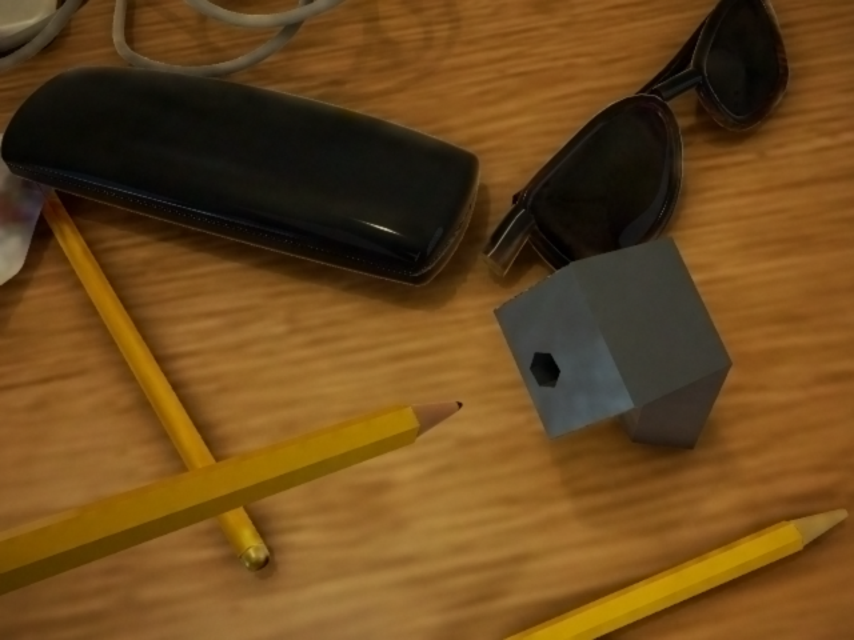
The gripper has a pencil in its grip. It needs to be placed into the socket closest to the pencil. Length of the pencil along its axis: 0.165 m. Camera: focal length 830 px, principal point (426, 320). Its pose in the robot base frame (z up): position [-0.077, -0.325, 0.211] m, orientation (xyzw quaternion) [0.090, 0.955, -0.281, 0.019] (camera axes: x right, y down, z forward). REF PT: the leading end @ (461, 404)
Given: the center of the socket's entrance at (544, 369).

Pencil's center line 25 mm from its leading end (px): (359, 439)
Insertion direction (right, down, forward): [0.75, -0.21, 0.63]
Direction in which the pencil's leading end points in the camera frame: [0.73, -0.17, 0.67]
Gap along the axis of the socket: 25.9 mm
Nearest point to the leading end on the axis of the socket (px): (456, 403)

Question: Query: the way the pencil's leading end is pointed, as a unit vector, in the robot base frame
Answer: [-0.76, -0.39, -0.53]

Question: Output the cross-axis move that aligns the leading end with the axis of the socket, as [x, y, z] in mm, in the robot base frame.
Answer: [0.9, -0.9, -0.8]

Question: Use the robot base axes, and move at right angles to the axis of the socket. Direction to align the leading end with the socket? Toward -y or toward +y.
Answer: -y

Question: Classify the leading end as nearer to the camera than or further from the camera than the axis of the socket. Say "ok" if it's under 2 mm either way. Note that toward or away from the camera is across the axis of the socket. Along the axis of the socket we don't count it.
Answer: ok

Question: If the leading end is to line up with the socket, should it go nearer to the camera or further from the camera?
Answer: Further

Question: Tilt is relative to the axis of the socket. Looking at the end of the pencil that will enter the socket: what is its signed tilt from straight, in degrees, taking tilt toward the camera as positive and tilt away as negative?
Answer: -3°

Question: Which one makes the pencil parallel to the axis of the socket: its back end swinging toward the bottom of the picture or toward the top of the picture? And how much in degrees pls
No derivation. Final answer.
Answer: 1 degree down
